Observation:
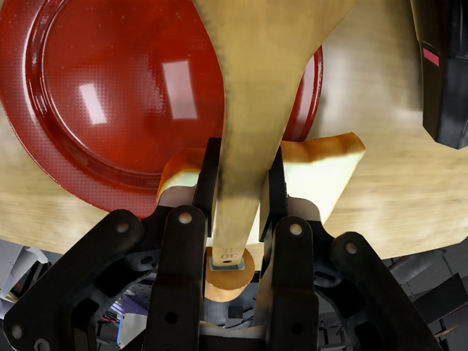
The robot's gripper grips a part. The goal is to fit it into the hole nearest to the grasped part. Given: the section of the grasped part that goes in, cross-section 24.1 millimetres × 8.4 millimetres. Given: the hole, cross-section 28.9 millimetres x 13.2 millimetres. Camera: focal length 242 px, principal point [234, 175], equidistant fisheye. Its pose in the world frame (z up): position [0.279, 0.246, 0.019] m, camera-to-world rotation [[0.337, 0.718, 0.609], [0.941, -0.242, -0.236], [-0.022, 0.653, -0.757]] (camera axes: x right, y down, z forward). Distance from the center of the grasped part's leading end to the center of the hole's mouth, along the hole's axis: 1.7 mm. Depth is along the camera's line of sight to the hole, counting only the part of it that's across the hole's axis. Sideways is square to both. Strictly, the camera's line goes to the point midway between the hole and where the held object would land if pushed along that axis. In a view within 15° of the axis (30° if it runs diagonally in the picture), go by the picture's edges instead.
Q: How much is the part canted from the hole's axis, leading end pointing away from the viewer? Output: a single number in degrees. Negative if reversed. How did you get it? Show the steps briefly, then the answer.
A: If it were straight, the part would be seen about 31° from end-on
It's seen about 17° from end-on
Its rear end leans 31 - 17 = 14° toward the viewer, so its leading end points away from the viewer
Final answer: +14

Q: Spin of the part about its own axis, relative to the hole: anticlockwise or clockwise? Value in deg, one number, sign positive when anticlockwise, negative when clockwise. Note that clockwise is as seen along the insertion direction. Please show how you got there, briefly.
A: Across its leading end, its midline runs from [217, 262] to [234, 261]
Matched to the hole, that would run from [217, 263] to [234, 261]
So it's rolled about 1° clockwise
Final answer: -1

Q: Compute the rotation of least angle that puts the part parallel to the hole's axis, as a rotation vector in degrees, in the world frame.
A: [-7, -10, -10]

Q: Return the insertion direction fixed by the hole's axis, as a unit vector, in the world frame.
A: [0.83, -0.56, 0.00]

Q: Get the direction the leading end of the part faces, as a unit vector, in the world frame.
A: [0.89, -0.41, -0.21]

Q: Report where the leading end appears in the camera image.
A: [226, 262]

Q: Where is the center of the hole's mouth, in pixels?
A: [227, 263]

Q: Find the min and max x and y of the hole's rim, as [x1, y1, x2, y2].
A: [210, 256, 243, 270]

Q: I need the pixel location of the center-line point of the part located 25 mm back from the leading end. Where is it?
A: [227, 253]

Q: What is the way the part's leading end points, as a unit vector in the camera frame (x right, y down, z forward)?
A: [-0.08, 0.60, 0.80]
